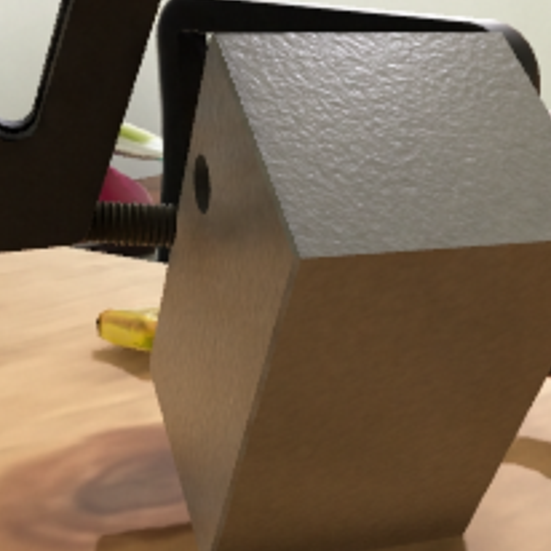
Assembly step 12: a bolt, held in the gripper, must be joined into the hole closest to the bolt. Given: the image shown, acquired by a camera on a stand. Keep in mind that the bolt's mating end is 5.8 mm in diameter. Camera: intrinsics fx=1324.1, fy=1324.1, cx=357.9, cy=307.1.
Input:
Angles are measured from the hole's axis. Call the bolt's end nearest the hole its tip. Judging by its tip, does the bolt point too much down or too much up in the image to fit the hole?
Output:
down
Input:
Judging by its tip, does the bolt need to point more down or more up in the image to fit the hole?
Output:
up
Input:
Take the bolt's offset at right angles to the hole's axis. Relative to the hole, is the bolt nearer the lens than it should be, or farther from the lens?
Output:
Farther
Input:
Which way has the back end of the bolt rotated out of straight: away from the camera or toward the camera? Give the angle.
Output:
Away from the camera, 6°
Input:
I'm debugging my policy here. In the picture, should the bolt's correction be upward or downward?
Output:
Upward
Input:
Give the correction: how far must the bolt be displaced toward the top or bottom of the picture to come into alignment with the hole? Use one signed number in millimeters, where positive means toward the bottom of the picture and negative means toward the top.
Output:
-5.4 mm
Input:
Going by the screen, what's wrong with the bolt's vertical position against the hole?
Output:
It's low
